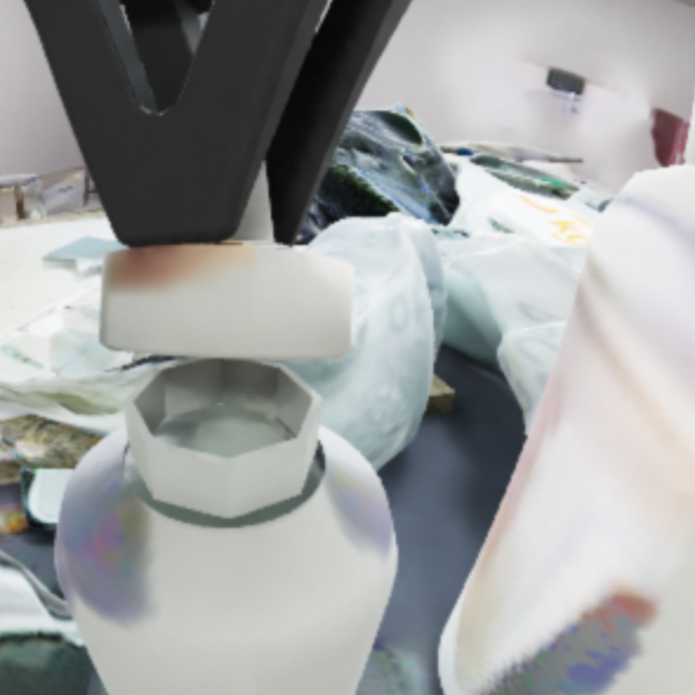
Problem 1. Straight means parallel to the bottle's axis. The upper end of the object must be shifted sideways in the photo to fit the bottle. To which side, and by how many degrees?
Left, 1.8°
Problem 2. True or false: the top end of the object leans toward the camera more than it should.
False
